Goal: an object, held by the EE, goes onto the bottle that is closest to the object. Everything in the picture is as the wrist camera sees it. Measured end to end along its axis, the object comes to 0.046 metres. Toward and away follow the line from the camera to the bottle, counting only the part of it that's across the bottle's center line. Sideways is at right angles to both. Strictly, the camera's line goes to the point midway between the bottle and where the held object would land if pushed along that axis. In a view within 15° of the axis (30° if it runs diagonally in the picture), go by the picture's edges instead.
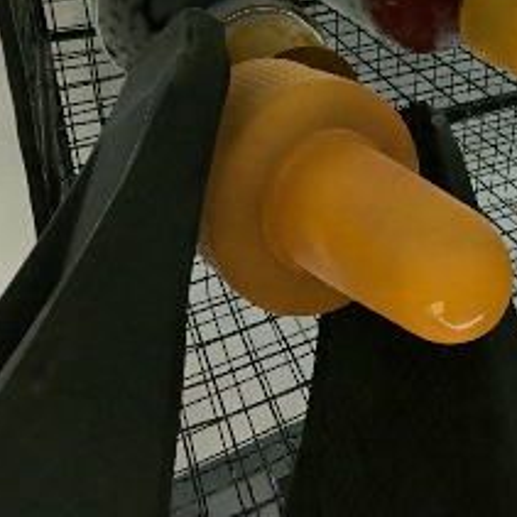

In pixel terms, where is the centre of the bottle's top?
(297, 114)
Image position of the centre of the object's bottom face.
(263, 161)
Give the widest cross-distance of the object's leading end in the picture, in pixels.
215 px
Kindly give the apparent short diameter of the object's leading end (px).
186 px
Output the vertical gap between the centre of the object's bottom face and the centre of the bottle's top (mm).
10 mm
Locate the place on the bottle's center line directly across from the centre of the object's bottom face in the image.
(321, 141)
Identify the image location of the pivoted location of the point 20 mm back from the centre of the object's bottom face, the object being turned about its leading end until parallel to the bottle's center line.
(320, 245)
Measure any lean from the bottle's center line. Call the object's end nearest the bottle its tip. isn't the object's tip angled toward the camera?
no
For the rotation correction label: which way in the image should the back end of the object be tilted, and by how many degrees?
Left, 10.4°
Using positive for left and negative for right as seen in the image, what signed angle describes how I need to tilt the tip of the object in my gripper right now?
-10.4°
